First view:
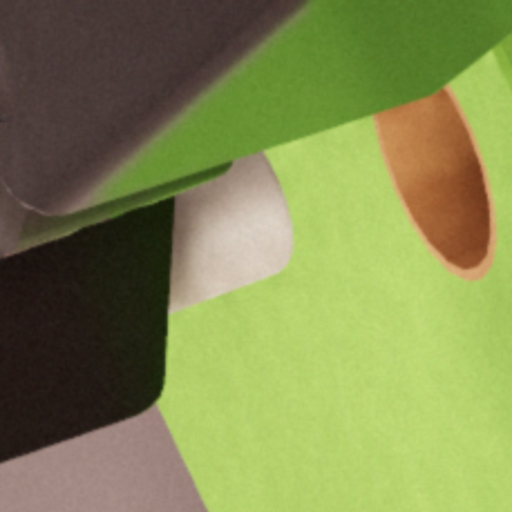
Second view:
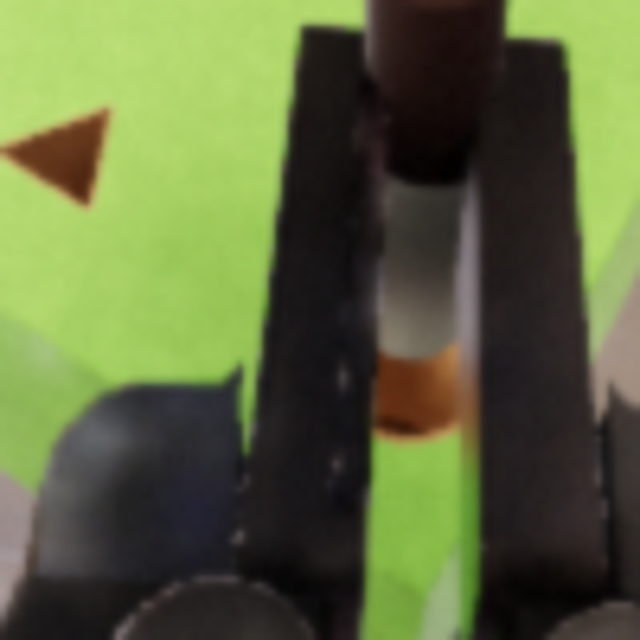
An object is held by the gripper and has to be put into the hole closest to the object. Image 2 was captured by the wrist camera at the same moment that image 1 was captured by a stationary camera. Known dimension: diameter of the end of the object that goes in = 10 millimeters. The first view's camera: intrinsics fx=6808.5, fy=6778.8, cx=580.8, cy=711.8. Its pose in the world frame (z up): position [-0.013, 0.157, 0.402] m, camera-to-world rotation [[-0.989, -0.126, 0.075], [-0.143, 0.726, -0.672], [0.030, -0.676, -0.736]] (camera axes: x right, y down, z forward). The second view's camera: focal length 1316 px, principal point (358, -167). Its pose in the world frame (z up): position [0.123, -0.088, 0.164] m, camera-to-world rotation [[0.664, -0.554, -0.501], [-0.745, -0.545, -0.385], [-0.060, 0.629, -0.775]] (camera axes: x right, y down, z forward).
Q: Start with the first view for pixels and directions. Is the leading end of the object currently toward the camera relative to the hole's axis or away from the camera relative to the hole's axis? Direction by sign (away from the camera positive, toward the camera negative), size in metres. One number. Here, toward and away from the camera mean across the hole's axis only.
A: -0.002
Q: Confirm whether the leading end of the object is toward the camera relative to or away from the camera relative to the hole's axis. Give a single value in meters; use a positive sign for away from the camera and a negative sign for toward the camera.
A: -0.002
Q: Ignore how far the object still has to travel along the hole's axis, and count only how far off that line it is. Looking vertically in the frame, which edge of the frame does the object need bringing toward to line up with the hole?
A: The bottom edge
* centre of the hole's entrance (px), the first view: (432, 160)
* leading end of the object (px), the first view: (259, 197)
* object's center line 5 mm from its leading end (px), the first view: (191, 222)
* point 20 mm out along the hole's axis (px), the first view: (162, 259)
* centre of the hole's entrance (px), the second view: (404, 357)
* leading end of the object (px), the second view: (410, 310)
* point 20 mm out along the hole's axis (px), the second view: (423, 237)
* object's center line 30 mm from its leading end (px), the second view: (435, 93)
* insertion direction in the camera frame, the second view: [-0.06, 0.77, 0.63]
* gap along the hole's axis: 0.013 m
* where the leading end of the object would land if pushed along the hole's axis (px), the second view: (398, 386)
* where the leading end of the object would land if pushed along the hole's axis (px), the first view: (437, 132)
